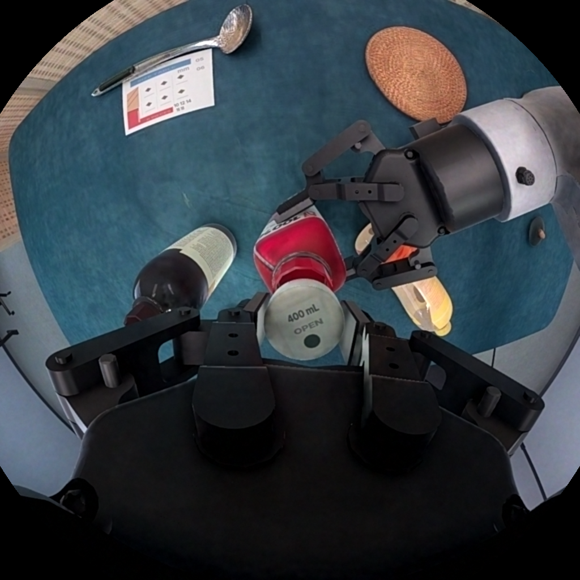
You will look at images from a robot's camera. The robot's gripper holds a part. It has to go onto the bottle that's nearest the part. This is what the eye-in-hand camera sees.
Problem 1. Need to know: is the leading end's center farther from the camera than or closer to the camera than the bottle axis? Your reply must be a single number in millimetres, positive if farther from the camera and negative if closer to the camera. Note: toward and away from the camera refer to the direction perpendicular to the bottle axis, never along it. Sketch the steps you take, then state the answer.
Leading end at (303, 314), bottle at (302, 294)
Gap along the axis ≈ 7.3 mm
Pushed straight on, it lands at (303, 307)
Its miss has a component of 12.6 px farther from the camera
Scale that way ≈ 1.49 px/mm
Offset = 12.6 / 1.49 = 8.5 mm
Answer: +8.5
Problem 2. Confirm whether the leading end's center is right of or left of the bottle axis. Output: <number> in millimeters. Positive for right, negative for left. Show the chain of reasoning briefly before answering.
Leading end at (303, 314), bottle at (302, 294)
Gap along the axis ≈ 7.3 mm
Pushed straight on, it lands at (303, 307)
Its miss has a component of 0.2 px right
Scale that way ≈ 1.74 px/mm
Offset = 0.2 / 1.74 = 0.1 mm
Answer: +0.1
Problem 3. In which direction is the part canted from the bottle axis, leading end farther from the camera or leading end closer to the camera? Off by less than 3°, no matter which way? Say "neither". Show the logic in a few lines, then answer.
If it were straight, the part would be seen about 34° from end-on
It's seen about 19° from end-on
Its rear end leans 34 - 19 = 15° closer to the camera, so its leading end points farther from the camera
Answer: Farther
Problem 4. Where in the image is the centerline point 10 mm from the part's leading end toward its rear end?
(304, 320)
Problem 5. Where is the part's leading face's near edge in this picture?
(302, 278)
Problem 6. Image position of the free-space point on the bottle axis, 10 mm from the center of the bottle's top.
(303, 303)
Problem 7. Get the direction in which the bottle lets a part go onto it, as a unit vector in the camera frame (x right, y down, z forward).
[0.02, -0.47, 0.88]
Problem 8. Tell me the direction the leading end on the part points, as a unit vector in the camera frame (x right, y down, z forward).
[0.05, -0.22, 0.97]
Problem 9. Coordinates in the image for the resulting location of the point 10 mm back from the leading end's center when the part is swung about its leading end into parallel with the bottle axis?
(304, 324)
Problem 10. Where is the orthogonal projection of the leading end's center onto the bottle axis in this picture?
(303, 301)
